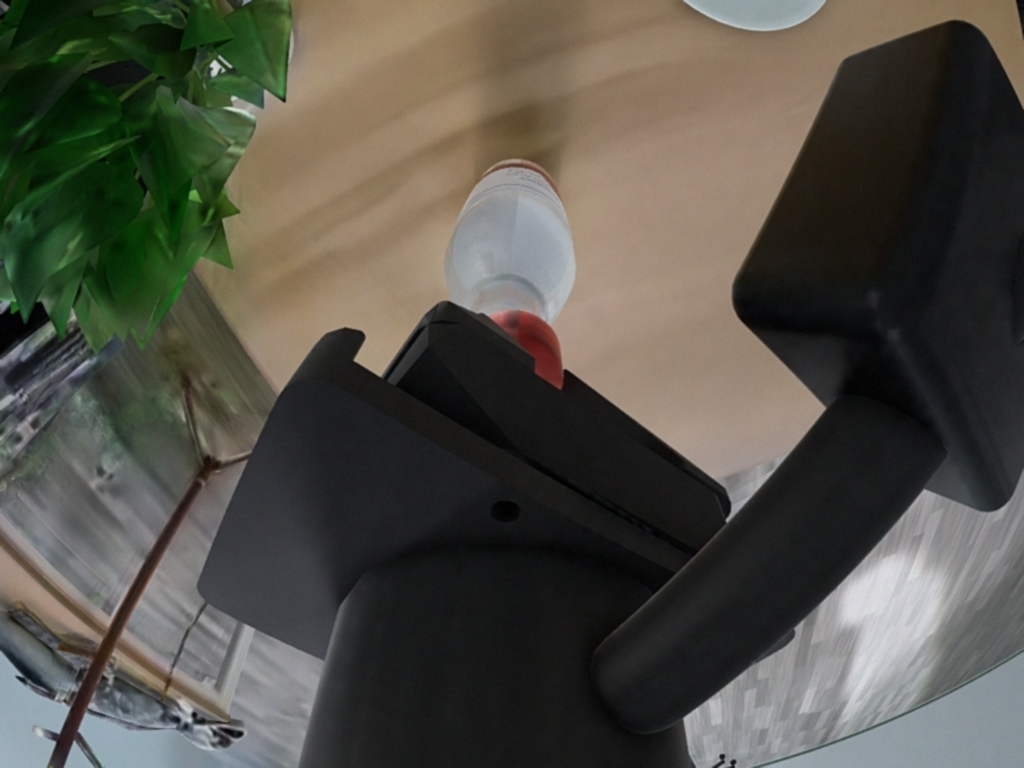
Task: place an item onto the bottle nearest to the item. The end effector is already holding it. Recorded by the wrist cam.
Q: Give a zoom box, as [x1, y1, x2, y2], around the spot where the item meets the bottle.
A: [440, 280, 600, 440]
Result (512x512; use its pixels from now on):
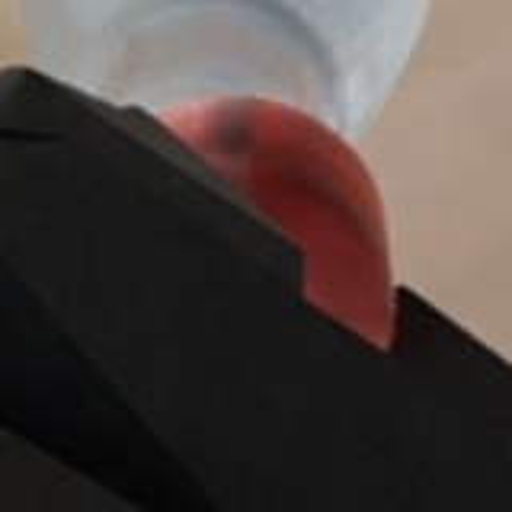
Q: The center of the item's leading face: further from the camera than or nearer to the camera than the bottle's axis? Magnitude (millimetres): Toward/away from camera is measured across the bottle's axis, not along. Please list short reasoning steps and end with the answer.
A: Leading end at [233, 240], bottle at [203, 169]
Gap along the axis ≈ 8.8 mm
Pushed straight on, it lands at [235, 199]
Its miss has a component of 28.9 px further from the camera
Scale that way ≈ 8.21 px/mm
Offset = 28.9 / 8.21 = 3.5 mm
=> Further, 3.5 mm
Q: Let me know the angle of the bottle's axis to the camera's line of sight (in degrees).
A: 27°
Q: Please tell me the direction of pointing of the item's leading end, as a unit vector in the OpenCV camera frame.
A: [0.02, -0.54, 0.84]
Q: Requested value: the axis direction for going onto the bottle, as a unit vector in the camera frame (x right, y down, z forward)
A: [0.02, -0.54, 0.84]
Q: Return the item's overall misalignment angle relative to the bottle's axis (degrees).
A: 0°
